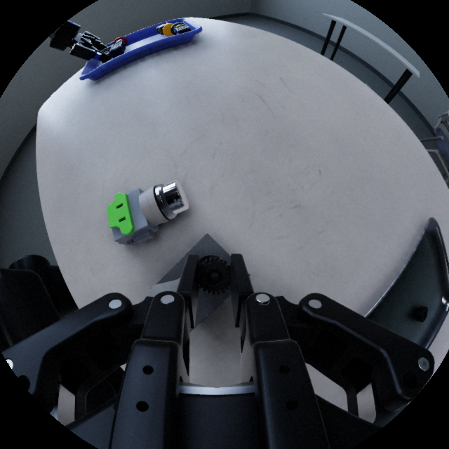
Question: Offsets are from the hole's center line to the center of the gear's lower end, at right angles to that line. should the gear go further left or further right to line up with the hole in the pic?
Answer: further left

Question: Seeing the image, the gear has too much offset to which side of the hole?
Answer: The right

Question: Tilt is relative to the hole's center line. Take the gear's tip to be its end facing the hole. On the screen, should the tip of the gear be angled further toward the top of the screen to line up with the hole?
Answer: No
